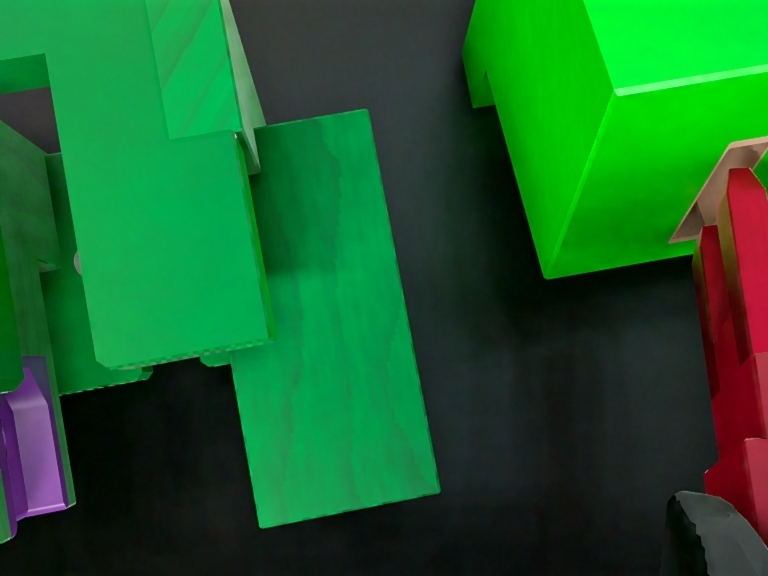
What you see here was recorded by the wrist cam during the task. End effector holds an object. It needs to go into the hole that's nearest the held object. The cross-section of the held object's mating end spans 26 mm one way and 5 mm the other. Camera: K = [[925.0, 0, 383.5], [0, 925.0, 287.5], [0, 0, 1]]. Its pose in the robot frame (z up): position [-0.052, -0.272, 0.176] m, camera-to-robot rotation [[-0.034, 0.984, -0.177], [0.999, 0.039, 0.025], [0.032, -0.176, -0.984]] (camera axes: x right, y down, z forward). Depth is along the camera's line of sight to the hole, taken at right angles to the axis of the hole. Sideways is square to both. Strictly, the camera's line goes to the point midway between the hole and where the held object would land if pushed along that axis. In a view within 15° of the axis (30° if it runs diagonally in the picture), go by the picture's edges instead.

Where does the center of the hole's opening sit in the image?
[717, 194]

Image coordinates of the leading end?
[721, 204]

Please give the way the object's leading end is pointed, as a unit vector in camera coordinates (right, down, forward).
[-0.02, -0.94, 0.34]

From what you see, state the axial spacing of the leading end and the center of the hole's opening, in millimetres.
2 mm

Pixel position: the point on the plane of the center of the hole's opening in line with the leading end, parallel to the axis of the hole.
[717, 195]

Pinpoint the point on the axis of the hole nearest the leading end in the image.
[720, 203]

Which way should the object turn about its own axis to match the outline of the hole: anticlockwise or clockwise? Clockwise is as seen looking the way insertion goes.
Clockwise

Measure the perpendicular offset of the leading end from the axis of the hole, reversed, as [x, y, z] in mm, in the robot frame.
[0.0, -0.1, 0.2]

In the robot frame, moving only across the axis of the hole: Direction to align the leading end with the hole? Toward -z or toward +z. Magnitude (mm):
0 mm

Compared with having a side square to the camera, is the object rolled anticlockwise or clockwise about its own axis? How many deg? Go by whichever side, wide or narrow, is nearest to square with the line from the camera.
Clockwise, 15°

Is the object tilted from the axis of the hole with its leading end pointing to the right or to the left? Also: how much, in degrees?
Right, 10°

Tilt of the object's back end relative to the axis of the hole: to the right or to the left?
Left

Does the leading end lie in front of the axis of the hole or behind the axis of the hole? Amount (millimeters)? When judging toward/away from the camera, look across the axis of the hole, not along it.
0 mm

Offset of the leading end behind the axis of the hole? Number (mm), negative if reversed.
0

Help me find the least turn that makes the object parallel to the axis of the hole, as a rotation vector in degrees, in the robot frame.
[-1, -3, 9]
